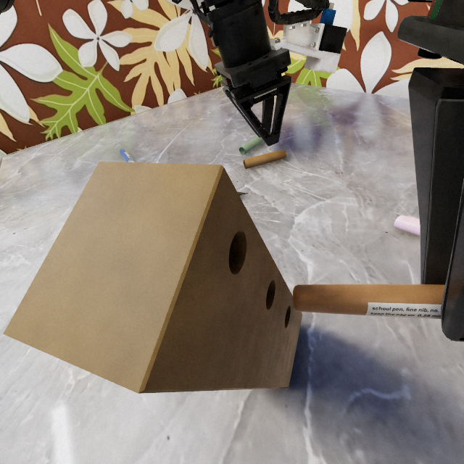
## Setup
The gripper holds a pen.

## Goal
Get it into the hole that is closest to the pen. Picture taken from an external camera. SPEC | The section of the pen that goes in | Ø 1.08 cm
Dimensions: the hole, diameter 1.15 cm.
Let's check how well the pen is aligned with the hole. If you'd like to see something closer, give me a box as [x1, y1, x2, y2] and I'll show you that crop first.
[230, 210, 420, 400]
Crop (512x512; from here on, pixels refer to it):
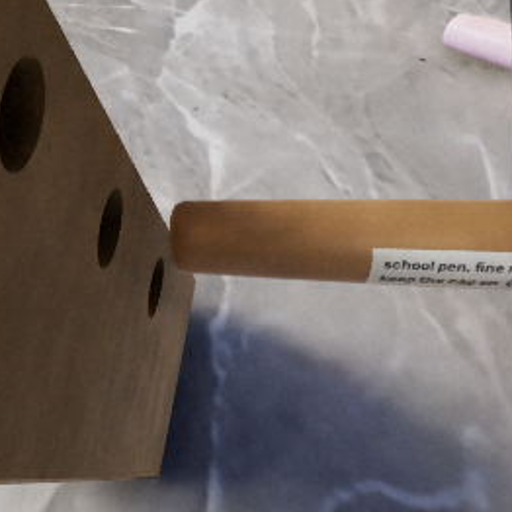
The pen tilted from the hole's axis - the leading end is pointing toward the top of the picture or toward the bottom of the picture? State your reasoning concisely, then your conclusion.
Leading end at (171, 236)
30 mm back along its center line: (400, 242)
If it were straight, that would be at (419, 288)
The difference has a component of 43.6 px toward the top of the picture
At about 8.02 px/mm, that's 43.6 / 8.02 = 5.4 mm
Its tail end leans asin(5.4 / 30) = 10° that way, so its leading end points toward the bottom of the picture
Answer: Down
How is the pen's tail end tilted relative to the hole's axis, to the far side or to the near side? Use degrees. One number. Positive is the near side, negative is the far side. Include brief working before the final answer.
If it were straight, the pen would be seen about 80° from end-on
It's seen about 98° from end-on
Its tail end leans 98 - 80 = 18° to the far side, so its leading end points to the near side
Answer: -18
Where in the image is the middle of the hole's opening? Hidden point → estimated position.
(110, 228)
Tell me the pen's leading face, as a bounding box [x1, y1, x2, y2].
[167, 201, 176, 272]
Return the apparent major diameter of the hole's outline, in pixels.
83 px
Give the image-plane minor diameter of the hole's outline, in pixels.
20 px
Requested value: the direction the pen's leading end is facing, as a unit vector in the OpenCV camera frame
[-1.00, -0.01, 0.08]
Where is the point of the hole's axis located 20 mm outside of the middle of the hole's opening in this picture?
(257, 259)
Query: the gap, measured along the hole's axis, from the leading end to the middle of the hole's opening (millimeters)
8.7 mm
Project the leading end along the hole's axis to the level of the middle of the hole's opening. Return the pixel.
(110, 223)
